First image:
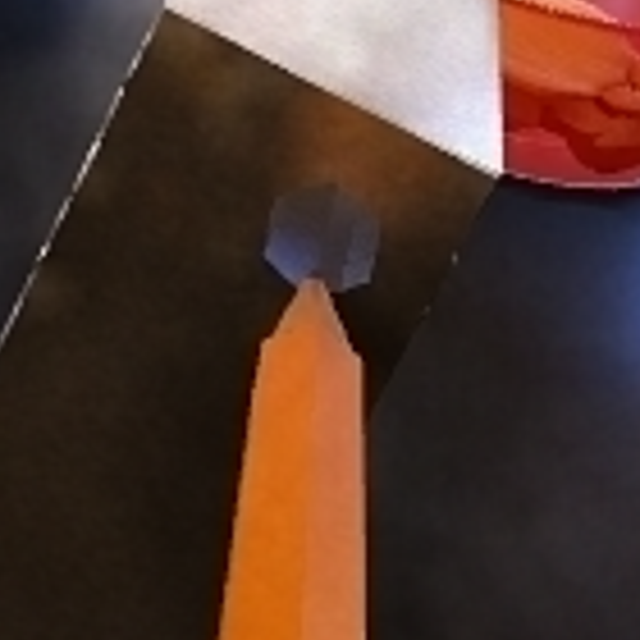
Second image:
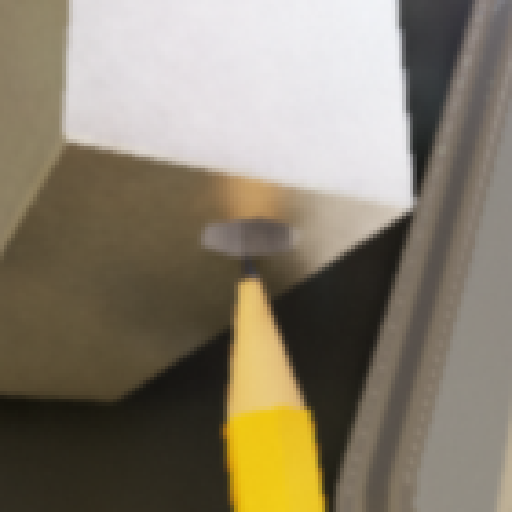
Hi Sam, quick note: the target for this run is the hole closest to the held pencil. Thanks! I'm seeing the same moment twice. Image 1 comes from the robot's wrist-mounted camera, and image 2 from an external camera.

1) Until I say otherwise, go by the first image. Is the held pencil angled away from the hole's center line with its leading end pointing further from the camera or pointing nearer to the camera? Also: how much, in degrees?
5° further
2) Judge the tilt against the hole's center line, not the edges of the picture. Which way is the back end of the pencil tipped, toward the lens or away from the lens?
Toward the lens
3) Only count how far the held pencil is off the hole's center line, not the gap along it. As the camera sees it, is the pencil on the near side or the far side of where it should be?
the far side
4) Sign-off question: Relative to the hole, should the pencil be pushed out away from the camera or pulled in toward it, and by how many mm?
In toward the camera, 2.5 mm
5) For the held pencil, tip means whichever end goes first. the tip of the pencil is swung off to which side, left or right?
left
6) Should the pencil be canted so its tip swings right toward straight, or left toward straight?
Right
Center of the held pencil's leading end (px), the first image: (313, 272)
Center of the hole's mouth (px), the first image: (321, 239)
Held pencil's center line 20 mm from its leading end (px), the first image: (304, 409)
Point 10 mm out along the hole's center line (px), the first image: (305, 304)
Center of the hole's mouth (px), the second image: (251, 238)
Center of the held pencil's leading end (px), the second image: (245, 254)
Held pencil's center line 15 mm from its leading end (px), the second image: (265, 407)
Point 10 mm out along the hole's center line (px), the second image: (253, 342)
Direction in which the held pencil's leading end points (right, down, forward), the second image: [-0.16, -0.92, 0.36]
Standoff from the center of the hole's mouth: 0.7 mm
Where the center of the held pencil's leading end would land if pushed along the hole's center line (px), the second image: (245, 248)
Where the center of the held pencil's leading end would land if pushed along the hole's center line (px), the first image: (314, 268)
